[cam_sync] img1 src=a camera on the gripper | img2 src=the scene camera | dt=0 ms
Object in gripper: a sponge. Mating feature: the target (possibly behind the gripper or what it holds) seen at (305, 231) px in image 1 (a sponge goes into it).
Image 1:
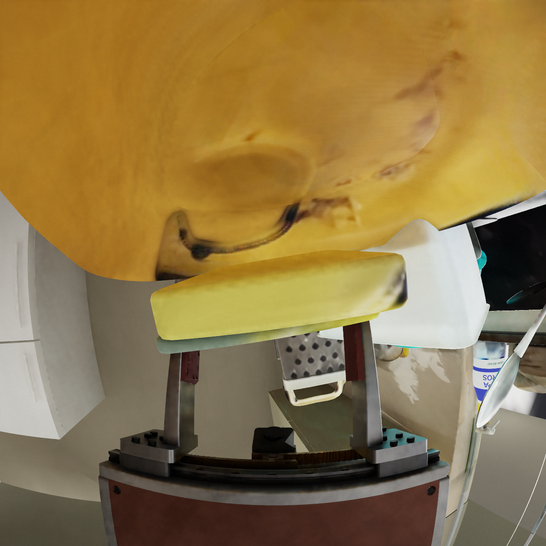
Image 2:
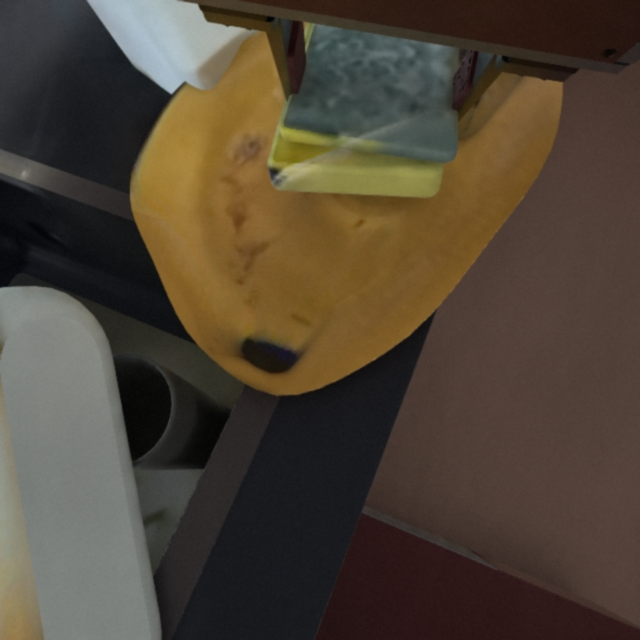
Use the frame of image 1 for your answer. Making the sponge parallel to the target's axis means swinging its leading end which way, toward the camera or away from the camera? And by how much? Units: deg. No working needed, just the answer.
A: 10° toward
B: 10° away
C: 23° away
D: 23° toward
B
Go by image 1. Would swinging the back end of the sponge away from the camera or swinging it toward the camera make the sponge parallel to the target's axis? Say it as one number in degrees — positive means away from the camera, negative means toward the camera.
-10
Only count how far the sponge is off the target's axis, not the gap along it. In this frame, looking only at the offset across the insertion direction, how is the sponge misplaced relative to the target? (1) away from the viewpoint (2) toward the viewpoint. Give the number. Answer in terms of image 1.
1
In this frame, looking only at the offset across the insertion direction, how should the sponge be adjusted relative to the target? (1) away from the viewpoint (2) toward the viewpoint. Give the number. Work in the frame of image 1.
2
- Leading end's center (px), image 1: [274, 262]
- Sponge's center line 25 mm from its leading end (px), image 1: [281, 310]
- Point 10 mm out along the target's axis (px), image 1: [309, 252]
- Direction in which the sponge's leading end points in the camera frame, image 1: [-0.16, -0.98, -0.09]
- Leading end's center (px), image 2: [366, 113]
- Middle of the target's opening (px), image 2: [334, 147]
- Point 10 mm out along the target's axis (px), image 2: [333, 134]
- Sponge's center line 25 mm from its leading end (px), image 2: [367, 70]
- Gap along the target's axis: 10.1 mm
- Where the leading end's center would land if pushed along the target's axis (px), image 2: [366, 127]
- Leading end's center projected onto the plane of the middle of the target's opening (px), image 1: [271, 242]
